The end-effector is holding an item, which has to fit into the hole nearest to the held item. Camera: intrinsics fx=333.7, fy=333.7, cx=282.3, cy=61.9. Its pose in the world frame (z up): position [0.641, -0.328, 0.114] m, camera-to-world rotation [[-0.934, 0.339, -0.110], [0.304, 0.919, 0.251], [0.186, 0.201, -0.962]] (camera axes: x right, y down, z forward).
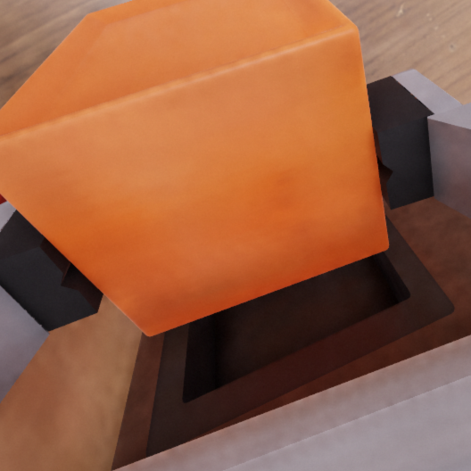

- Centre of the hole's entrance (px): (280,255)
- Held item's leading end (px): (255,193)
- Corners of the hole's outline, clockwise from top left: (197,230), (334,173), (412,296), (181,405)
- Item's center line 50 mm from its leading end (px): (186,35)
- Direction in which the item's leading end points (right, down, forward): [0.24, 0.83, 0.50]
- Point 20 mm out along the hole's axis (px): (257,201)
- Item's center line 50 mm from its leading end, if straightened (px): (186,22)
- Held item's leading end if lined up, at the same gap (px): (254,191)
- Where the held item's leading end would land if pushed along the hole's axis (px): (281,258)

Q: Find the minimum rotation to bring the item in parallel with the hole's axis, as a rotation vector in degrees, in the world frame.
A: [15, 0, 1]

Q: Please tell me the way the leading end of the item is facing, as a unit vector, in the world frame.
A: [0.01, 0.96, -0.27]

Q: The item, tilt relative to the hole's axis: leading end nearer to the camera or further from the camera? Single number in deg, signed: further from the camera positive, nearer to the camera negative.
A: 15

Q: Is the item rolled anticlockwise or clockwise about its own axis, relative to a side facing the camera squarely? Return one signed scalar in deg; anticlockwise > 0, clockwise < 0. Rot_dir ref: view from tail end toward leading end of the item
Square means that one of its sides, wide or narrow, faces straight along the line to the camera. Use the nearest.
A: -11

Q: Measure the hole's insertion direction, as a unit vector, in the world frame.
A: [-0.01, 1.00, 0.00]

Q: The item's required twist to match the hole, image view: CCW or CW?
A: CCW

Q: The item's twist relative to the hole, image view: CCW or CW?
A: CW

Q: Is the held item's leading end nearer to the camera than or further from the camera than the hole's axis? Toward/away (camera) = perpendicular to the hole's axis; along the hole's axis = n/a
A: Nearer

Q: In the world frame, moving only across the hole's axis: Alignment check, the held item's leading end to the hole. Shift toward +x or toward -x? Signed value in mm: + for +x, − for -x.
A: 0

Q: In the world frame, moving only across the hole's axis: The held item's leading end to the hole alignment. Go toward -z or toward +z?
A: -z
